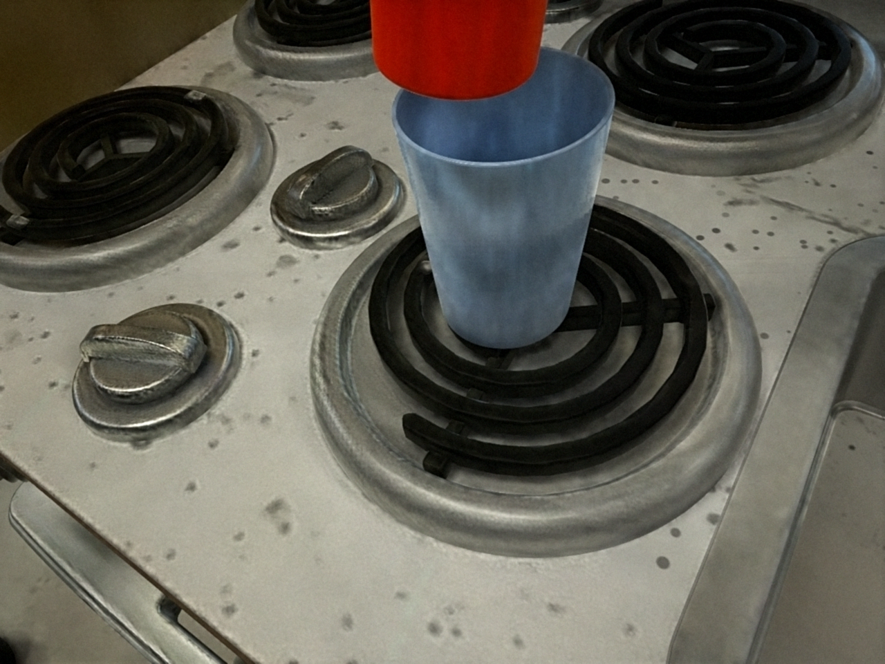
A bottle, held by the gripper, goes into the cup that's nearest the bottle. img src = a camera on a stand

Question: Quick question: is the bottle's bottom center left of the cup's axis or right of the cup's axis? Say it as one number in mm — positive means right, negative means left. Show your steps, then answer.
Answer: Bottom at (455, 61), cup at (501, 99)
Gap along the axis ≈ 10.6 mm
Pushed straight in, it lands at (460, 108)
Its miss has a component of 41.9 px left
Scale that way ≈ 4.63 px/mm
Offset = 41.9 / 4.63 = 9.0 mm
Answer: -9.0

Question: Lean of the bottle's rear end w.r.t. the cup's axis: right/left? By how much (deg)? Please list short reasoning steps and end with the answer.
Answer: Bottom at (455, 61)
10 mm back along its center line: (457, 10)
If it were straight, that would be at (449, 11)
The difference has a component of 8.1 px right
At about 5.22 px/mm, that's 8.1 / 5.22 = 1.6 mm
Its rear end leans asin(1.6 / 10) = 9° that way, so its bottom points left
Answer: 9 deg right
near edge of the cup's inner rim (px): (509, 162)
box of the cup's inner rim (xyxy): [397, 47, 609, 163]
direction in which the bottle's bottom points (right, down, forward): [-0.04, 0.64, 0.76]
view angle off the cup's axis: 60 deg
